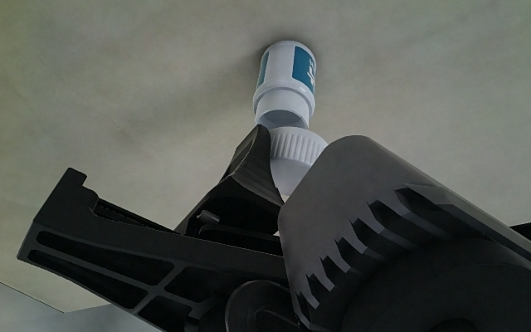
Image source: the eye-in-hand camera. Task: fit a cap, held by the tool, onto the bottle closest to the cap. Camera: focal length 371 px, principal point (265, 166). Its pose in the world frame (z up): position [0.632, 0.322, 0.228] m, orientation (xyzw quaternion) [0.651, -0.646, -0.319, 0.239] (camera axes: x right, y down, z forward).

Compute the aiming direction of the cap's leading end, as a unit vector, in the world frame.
[0.18, -0.11, -0.98]

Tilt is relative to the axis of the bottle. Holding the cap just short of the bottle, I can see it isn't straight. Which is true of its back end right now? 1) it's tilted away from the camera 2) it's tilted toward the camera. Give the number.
1

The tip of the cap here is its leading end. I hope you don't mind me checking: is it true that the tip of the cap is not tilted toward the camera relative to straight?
No

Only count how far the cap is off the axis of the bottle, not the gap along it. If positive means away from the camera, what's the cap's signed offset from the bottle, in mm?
-8.9 mm

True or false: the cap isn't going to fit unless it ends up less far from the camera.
False

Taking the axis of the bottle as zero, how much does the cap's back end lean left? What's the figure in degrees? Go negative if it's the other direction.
5

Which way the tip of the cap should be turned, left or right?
It should be turned to the left.

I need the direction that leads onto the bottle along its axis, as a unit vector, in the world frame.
[0.00, 0.00, -1.00]

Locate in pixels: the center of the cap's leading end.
(294, 149)

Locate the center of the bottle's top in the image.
(280, 129)

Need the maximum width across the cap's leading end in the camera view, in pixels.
71 px

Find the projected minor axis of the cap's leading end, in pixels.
41 px

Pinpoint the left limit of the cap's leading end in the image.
(259, 143)

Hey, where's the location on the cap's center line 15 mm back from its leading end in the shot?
(289, 174)

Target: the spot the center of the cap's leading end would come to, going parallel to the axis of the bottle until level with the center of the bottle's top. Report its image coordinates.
(297, 118)

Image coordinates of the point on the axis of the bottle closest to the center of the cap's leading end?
(277, 159)

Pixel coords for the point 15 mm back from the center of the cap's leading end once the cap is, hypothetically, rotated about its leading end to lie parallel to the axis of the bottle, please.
(293, 170)

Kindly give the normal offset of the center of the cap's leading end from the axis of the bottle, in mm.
12.2 mm
